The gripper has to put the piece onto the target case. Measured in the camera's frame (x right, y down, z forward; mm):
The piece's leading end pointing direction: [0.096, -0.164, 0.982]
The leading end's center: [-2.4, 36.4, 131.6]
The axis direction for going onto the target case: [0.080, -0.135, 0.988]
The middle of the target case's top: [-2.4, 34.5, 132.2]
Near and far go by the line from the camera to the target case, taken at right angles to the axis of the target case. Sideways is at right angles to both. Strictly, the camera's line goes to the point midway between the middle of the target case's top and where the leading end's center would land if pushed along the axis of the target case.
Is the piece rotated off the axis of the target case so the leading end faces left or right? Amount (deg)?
right, 1 deg

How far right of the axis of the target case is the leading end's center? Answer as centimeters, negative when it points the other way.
0.0

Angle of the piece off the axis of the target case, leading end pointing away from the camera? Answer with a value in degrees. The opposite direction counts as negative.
-2

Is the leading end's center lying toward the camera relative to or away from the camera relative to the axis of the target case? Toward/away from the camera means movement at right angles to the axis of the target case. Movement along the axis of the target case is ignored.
away
